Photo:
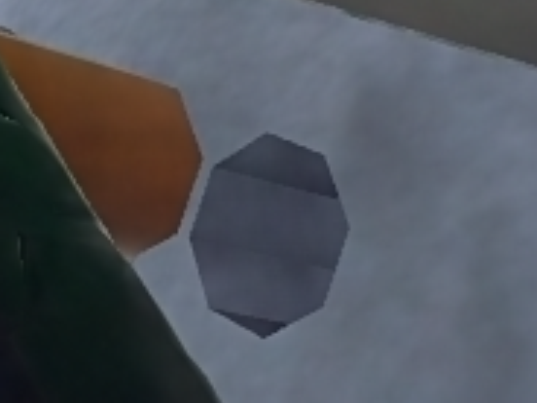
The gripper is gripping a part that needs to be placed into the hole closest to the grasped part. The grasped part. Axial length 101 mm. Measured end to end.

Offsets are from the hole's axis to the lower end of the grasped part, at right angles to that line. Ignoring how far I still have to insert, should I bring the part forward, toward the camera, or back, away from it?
I should bring it back.

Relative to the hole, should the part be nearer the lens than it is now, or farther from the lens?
Farther

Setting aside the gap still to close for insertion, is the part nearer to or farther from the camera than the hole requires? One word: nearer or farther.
nearer

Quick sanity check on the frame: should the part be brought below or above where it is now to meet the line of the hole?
Below

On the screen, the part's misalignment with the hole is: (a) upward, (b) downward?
(a) upward

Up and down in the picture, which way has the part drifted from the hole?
Up

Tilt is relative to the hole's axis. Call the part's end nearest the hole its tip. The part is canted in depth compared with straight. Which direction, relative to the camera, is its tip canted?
Away from the camera
